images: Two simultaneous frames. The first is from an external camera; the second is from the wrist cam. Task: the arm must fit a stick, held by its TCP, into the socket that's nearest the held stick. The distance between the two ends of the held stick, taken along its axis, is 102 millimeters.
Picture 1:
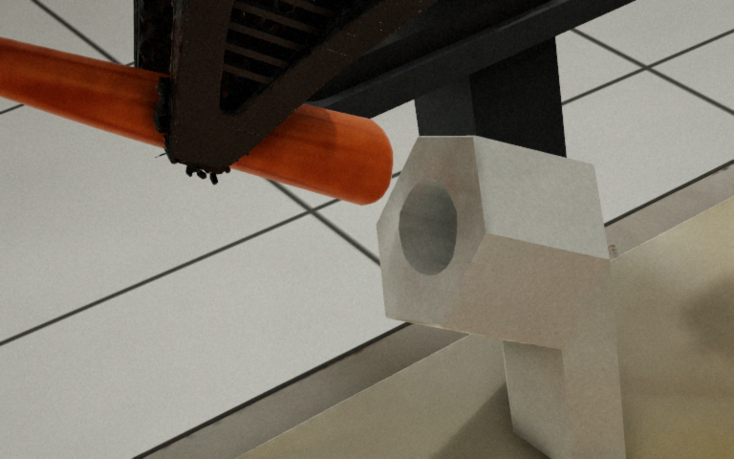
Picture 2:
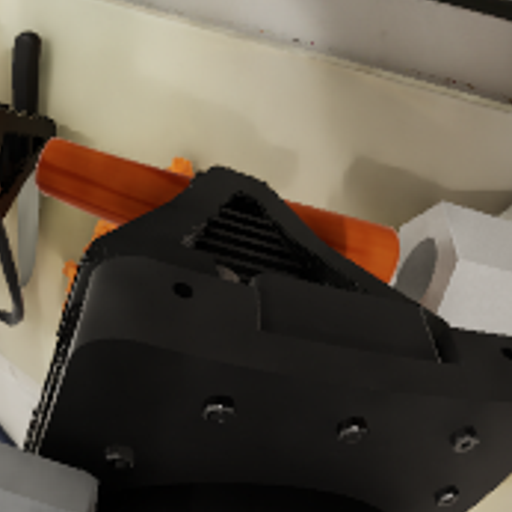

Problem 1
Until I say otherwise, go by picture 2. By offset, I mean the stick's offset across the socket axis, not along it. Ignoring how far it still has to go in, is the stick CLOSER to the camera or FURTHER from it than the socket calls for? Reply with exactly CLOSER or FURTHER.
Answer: CLOSER
